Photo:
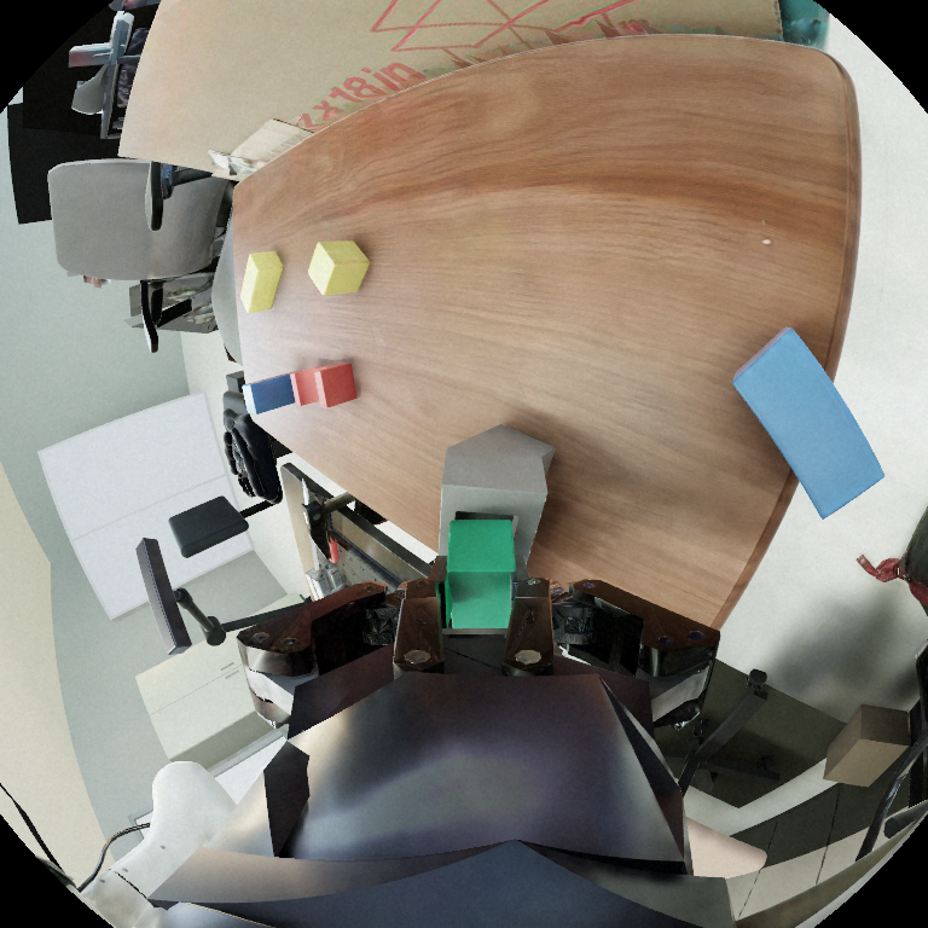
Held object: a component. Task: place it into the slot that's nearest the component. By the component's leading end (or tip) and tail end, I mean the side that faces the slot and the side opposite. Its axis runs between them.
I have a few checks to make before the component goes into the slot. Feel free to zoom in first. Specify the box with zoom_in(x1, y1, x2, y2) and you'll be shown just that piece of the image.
zoom_in(380, 500, 540, 660)
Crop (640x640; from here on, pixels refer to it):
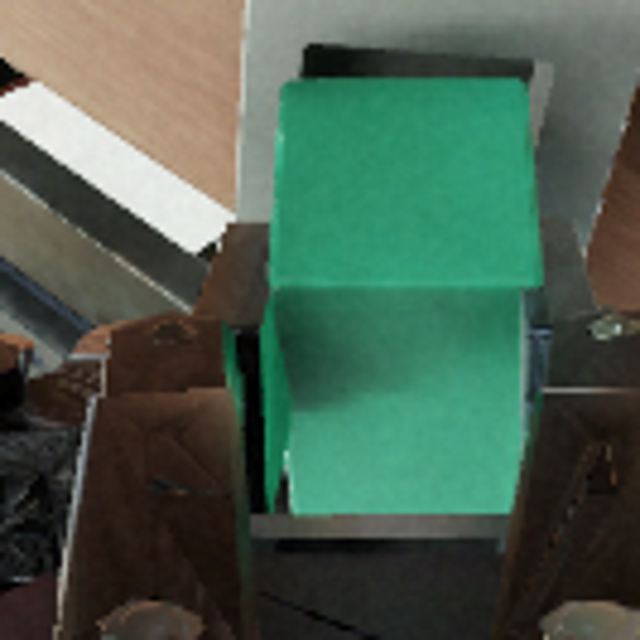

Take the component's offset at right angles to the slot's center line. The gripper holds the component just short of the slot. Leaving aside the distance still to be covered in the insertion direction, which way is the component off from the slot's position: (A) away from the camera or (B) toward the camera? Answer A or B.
B

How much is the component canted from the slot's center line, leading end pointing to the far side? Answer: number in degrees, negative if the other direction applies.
-1

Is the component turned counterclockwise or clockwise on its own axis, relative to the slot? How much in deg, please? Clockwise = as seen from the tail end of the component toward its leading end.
counterclockwise, 6 degrees

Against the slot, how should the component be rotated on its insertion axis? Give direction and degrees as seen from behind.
Clockwise 6°

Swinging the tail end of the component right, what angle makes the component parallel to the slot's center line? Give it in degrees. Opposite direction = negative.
-1

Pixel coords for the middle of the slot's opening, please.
(402, 217)

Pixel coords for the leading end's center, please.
(403, 234)

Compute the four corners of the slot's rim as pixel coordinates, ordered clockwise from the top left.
(301, 41), (556, 62), (481, 355), (275, 340)

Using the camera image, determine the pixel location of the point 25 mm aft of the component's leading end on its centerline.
(402, 404)

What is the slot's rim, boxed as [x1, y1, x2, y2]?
[275, 41, 556, 355]

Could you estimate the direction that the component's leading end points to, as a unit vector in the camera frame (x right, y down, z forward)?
[0.03, -0.64, 0.77]

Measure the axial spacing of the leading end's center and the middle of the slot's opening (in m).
0.0042 m

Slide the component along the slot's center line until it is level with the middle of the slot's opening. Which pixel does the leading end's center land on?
(403, 208)
